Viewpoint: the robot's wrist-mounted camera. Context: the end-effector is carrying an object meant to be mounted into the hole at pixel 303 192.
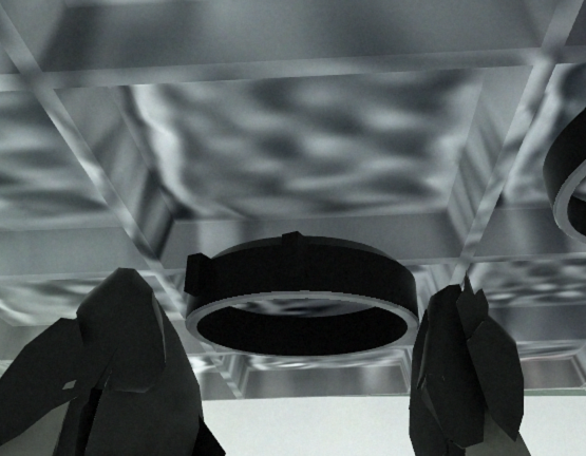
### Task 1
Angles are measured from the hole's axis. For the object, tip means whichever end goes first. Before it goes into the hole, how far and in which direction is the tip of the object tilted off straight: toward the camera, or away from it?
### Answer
5° toward the camera
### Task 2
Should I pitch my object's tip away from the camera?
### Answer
Yes.
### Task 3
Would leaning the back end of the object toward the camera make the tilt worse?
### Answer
No
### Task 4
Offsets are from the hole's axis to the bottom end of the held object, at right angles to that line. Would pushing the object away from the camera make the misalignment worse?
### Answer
Yes
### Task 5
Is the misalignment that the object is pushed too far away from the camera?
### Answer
Yes
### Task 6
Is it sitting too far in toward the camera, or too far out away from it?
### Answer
Too far out away from it
